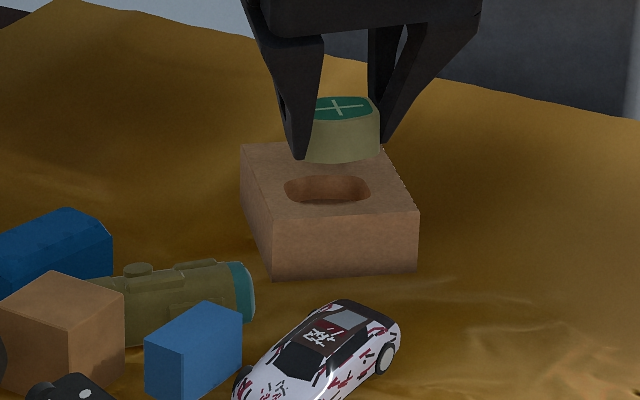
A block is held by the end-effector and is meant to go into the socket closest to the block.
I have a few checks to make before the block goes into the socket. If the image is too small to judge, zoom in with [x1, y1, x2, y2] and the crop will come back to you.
[230, 80, 400, 250]
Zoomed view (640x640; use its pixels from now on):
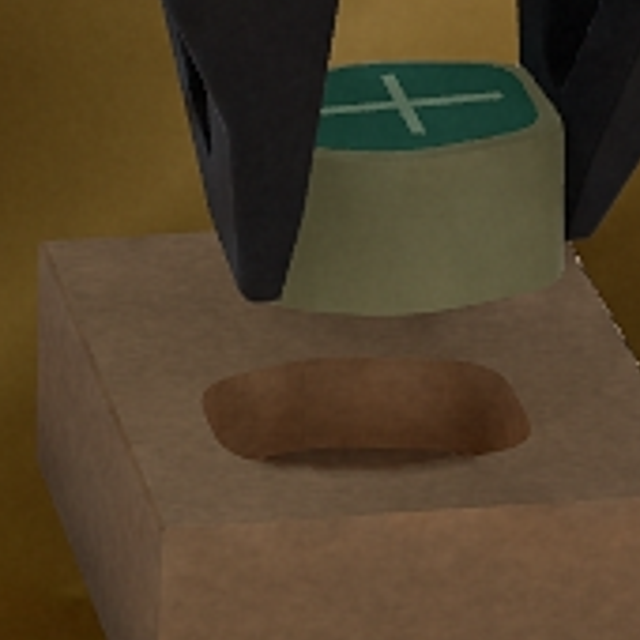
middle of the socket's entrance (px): x=364, y=412
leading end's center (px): x=399, y=260
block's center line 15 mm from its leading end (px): x=398, y=116
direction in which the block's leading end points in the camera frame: [0.01, 0.90, 0.44]
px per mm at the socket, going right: 10.4
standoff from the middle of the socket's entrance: 0.015 m
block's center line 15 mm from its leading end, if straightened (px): x=404, y=116
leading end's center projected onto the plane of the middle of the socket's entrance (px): x=393, y=402
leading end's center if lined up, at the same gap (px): x=369, y=270
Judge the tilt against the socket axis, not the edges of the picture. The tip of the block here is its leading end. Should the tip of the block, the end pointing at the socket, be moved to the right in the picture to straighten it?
No
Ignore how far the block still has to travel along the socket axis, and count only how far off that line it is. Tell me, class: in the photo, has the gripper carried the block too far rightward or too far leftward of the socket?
It has carried it too far rightward.
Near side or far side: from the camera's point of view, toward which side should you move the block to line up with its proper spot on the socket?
Near side
